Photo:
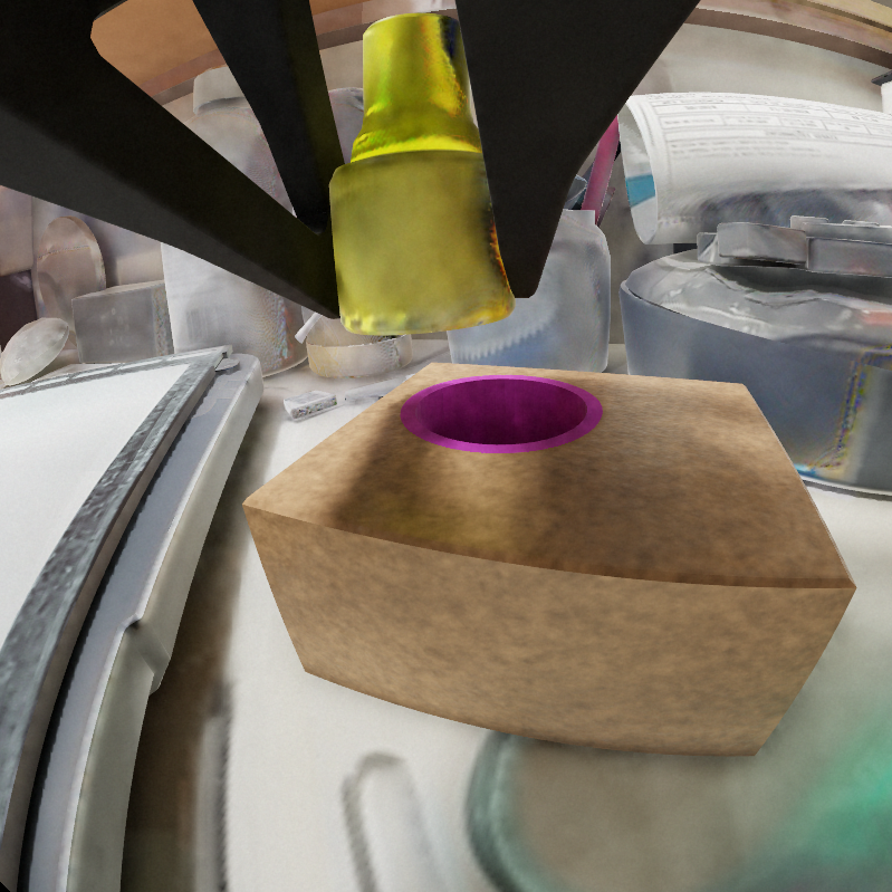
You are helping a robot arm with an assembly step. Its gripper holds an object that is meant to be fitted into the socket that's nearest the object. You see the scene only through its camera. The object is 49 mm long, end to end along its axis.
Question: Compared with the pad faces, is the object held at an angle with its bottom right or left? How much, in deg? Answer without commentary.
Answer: Right, 0.9°

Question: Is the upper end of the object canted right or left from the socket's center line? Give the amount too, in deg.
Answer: Left, 1.3°

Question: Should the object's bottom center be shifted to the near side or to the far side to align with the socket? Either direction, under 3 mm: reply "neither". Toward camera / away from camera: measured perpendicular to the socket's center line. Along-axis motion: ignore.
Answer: neither

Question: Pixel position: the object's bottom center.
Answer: (428, 317)

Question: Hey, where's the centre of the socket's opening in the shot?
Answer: (500, 406)

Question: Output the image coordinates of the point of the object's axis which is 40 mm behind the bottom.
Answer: (414, 75)

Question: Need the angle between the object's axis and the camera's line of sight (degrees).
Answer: 80.6°

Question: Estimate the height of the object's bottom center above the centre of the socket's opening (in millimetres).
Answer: 15.3 mm

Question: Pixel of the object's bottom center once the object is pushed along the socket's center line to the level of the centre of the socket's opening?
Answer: (433, 406)

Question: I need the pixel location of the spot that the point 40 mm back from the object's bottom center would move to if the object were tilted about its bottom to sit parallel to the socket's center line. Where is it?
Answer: (420, 73)
